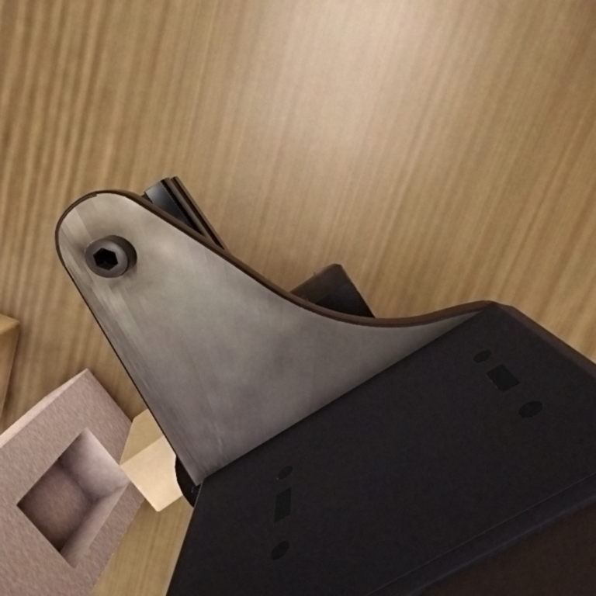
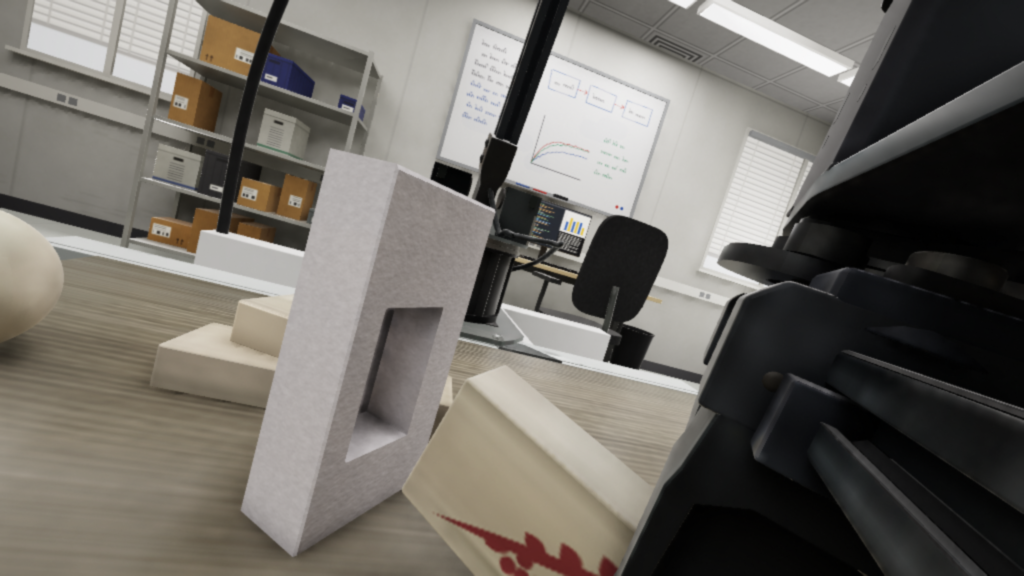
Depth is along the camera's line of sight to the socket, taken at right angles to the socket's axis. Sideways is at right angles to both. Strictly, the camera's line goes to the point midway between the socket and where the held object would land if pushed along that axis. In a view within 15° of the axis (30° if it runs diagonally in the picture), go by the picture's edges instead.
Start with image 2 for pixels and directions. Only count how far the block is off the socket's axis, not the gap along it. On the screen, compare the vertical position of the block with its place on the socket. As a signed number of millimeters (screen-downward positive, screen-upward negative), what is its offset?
+2.9 mm
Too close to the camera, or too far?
Too close.
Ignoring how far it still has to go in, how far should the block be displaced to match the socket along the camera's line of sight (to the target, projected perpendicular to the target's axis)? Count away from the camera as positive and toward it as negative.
+1.5 mm
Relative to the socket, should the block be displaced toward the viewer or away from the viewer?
Away from the viewer
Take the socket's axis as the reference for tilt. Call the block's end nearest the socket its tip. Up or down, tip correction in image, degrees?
Down 15°
